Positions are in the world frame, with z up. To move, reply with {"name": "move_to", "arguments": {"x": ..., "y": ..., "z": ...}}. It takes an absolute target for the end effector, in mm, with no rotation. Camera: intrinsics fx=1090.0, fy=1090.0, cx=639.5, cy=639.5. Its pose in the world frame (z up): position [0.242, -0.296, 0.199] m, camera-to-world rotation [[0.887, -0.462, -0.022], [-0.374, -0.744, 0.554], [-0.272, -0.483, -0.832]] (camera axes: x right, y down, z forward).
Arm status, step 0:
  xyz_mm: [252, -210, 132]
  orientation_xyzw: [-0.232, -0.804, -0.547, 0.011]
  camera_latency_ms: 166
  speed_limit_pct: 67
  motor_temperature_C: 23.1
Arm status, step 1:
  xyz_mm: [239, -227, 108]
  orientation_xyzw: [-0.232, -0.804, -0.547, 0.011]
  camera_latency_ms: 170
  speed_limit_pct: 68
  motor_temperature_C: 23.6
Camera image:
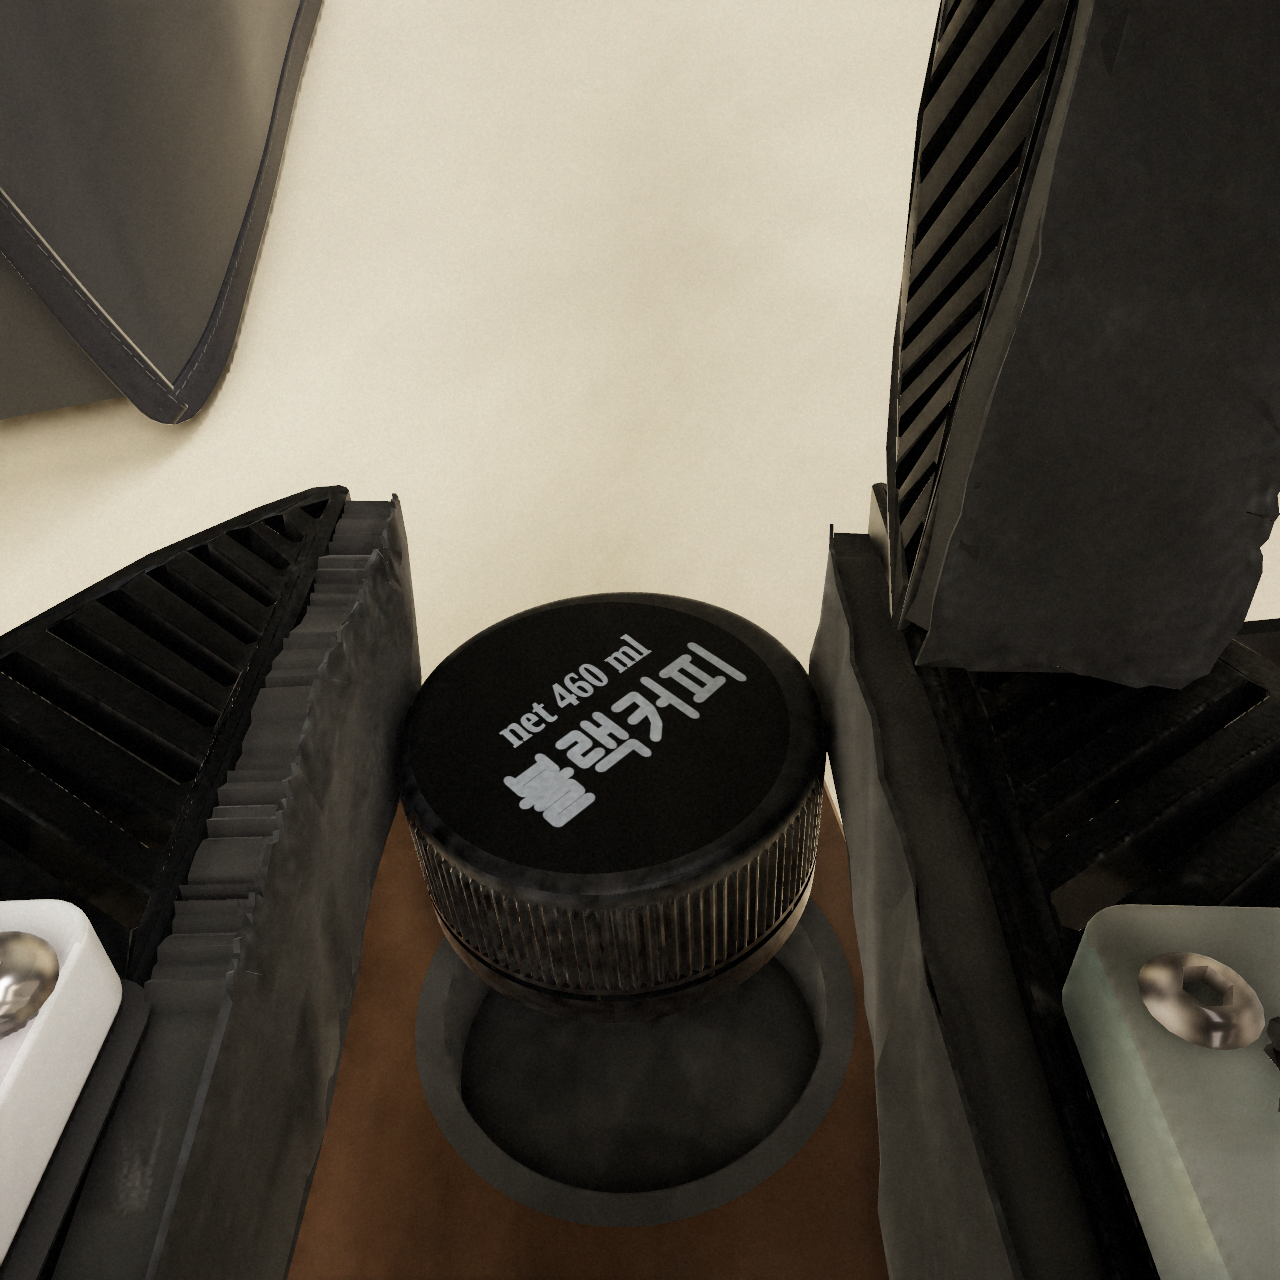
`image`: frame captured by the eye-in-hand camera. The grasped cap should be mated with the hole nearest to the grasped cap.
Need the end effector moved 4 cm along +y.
{"name": "move_to", "arguments": {"x": 239, "y": -187, "z": 108}}
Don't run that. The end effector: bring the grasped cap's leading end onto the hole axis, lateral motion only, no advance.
{"name": "move_to", "arguments": {"x": 237, "y": -234, "z": 110}}
